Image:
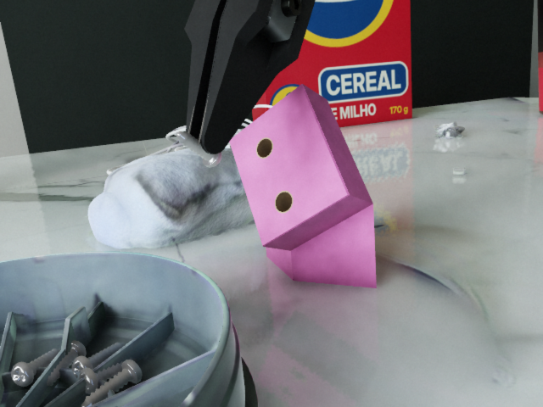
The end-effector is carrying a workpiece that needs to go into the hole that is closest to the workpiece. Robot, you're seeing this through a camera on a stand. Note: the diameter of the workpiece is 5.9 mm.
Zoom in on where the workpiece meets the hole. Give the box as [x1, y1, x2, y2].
[150, 70, 330, 250]
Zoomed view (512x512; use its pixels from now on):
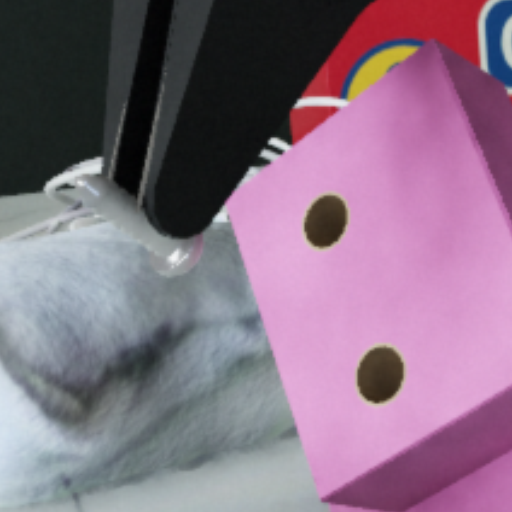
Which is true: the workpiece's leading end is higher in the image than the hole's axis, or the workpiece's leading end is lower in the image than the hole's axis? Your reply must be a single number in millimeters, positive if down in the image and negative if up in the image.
-6.1
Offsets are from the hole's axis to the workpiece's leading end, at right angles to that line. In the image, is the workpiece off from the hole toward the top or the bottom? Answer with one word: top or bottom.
top
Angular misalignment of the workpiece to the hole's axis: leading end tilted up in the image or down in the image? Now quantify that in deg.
down, 12°
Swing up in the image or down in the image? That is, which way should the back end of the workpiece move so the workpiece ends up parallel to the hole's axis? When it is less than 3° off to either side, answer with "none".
down
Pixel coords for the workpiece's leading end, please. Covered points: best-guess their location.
(185, 253)
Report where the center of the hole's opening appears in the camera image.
(380, 374)
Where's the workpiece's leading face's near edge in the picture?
(205, 259)
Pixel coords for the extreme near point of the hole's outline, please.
(402, 382)
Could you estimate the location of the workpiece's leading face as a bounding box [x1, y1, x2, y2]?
[162, 226, 209, 281]
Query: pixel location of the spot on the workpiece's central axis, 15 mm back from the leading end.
(79, 180)
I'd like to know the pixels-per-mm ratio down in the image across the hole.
8.5
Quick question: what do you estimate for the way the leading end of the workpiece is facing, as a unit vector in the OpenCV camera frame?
[0.55, 0.37, 0.75]
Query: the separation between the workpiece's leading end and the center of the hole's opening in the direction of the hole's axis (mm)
34.5 mm
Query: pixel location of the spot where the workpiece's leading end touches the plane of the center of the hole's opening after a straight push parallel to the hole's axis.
(390, 323)
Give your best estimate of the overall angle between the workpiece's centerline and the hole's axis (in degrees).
13°
